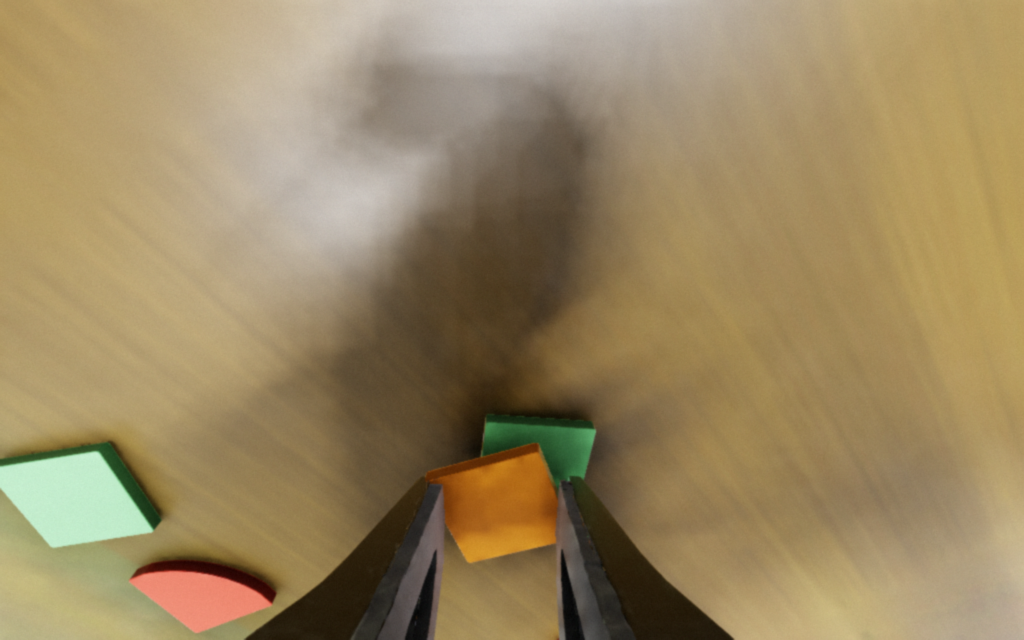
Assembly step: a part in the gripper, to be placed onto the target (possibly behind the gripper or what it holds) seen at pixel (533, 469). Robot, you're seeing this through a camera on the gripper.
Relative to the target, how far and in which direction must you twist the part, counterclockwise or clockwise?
Twist it 27° clockwise.
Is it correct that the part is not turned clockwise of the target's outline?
Yes
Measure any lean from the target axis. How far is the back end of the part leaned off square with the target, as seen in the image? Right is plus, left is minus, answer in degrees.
-5°
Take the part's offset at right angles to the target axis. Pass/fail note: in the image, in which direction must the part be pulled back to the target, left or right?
Right
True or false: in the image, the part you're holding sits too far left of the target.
True
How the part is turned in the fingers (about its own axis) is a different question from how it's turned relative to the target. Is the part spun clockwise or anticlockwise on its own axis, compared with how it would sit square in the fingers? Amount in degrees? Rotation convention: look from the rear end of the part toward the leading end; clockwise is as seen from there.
Anticlockwise, 21°
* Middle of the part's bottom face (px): x=501, y=499
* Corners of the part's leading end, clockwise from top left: x=425, y=471, x=537, y=441, x=573, y=526, x=469, y=550
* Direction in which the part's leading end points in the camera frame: [0.02, -0.41, 0.91]
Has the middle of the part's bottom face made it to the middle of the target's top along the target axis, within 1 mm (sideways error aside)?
No
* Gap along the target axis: 8.1 mm
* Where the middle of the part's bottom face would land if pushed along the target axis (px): x=500, y=472
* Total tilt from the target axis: 5°
